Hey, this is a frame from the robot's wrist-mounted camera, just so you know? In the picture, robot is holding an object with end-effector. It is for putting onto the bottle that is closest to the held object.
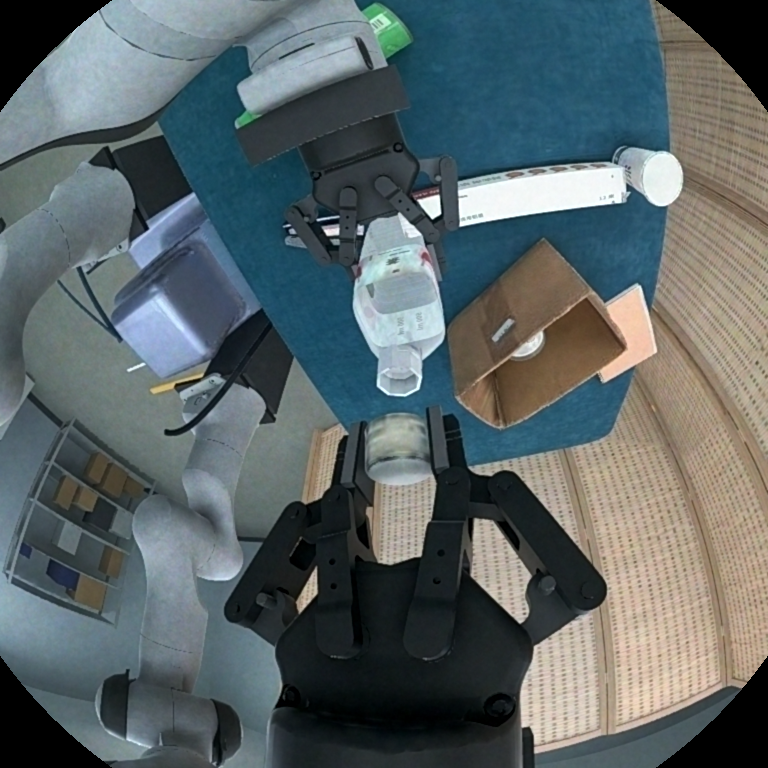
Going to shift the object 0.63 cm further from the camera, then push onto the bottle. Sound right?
Not yet. Tilt the object's back end 3 deg to the left and 2 deg nearer to the camera, pivoting on its leading end. Then make that move, and guide it straight on.
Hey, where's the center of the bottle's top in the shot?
(399, 381)
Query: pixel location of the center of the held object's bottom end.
(398, 432)
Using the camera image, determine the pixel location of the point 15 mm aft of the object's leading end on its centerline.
(400, 460)
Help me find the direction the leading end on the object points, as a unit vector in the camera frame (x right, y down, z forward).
[-0.02, -0.76, 0.65]
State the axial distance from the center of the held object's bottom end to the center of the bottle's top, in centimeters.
3.89
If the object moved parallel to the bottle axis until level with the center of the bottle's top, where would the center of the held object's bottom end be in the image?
(398, 373)
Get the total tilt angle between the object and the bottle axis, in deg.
3
